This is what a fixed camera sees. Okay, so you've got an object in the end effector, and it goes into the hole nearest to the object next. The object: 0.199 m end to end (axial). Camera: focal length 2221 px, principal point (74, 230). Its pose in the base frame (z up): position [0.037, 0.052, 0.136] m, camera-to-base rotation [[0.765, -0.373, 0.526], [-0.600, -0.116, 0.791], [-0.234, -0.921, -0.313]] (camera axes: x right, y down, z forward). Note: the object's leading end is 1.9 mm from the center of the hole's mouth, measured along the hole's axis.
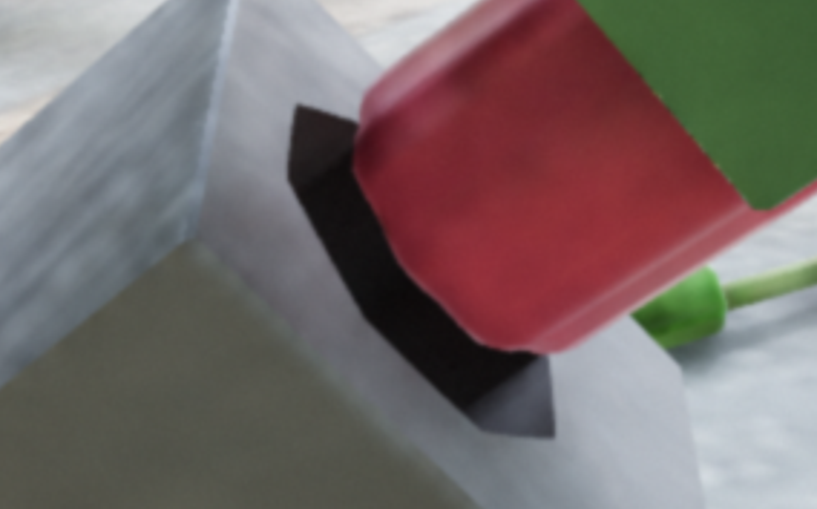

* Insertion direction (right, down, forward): [-0.69, 0.57, 0.44]
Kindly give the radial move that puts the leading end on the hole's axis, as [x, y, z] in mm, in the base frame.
[-1.5, -1.6, -0.7]
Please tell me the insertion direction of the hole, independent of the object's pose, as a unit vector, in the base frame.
[-0.52, 0.69, -0.50]
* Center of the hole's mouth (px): (424, 269)
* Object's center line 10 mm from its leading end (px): (550, 159)
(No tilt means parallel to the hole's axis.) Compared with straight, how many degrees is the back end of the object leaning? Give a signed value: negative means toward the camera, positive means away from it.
-3°
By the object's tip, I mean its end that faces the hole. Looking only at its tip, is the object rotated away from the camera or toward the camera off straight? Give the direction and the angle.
Away from the camera, 3°
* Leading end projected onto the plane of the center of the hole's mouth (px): (421, 250)
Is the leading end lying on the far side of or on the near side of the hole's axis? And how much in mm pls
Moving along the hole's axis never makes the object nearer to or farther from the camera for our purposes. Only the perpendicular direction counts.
2.0 mm to the far side
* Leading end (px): (441, 235)
